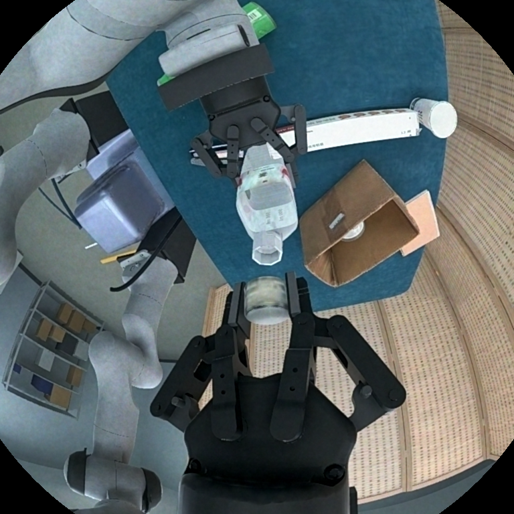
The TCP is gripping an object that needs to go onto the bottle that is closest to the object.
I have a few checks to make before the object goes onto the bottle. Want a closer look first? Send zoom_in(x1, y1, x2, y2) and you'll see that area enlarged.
zoom_in(210, 200, 330, 320)
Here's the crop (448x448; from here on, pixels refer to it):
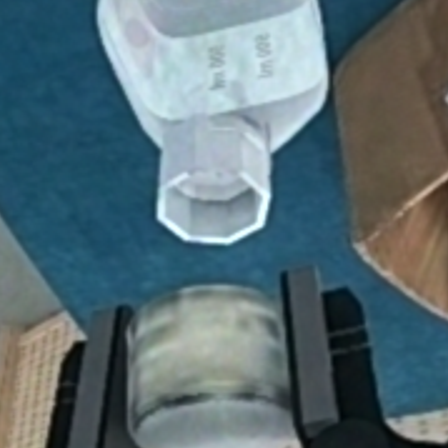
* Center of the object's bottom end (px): (212, 333)
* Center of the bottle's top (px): (212, 206)
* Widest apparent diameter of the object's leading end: 170 px
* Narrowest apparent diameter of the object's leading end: 91 px
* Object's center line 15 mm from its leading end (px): (216, 403)
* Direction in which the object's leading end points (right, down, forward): [-0.02, -0.76, 0.65]
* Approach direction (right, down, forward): [0.03, -0.73, 0.68]
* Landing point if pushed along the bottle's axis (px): (211, 187)
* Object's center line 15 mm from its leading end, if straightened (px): (212, 402)
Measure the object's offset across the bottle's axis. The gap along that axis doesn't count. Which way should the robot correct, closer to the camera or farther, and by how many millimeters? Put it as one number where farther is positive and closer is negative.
+6 mm
